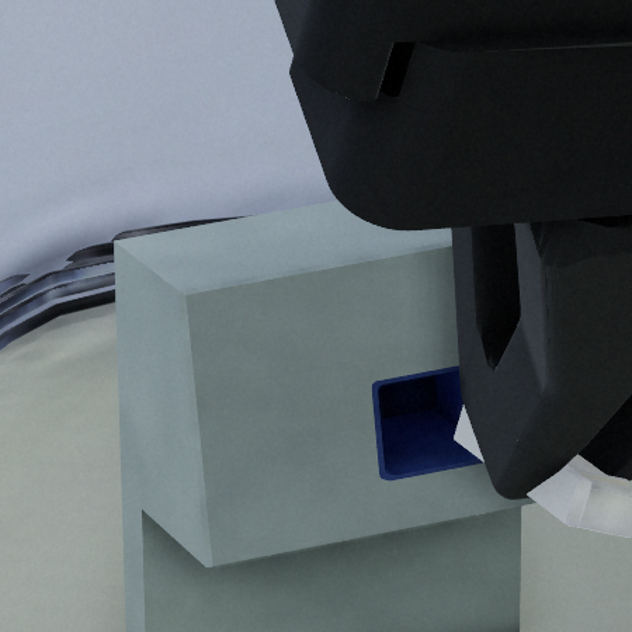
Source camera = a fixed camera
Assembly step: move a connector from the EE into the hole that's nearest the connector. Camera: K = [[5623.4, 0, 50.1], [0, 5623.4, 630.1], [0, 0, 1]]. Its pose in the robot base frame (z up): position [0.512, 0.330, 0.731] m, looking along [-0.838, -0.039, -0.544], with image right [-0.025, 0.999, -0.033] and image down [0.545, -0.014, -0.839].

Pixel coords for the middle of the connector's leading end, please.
(492, 425)
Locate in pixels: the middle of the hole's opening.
(439, 420)
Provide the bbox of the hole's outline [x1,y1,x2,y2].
[377, 363, 501, 477]
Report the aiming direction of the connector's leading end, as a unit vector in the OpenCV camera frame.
[-0.28, -0.30, 0.91]
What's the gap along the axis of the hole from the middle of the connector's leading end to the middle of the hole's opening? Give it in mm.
7.1 mm
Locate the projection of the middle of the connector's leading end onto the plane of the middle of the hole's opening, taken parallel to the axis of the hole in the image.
(467, 407)
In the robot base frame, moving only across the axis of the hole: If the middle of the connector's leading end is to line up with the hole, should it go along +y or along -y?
-y
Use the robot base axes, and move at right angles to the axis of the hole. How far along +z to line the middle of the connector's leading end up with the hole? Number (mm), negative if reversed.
-0.8
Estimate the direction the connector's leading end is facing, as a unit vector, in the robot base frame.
[-0.92, -0.32, -0.24]
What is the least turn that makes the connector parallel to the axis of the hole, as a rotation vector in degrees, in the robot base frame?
[0, 0, 0]
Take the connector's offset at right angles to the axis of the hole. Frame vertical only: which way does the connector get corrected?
Toward the bottom
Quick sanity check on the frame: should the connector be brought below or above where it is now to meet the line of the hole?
Below
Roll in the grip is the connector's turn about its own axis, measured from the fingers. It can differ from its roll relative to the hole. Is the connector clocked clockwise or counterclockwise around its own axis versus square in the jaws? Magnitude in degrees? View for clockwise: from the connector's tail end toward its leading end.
16 degrees clockwise
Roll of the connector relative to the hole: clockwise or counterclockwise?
Clockwise
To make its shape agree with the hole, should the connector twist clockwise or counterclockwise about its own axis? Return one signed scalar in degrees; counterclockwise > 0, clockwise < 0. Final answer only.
22
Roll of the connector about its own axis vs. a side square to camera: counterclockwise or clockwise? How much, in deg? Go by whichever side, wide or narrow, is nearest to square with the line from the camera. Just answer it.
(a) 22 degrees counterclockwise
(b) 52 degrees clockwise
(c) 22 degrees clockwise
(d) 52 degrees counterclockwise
a
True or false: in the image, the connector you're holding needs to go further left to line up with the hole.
True
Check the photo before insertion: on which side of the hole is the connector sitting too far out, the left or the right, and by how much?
The right, 3.0 mm
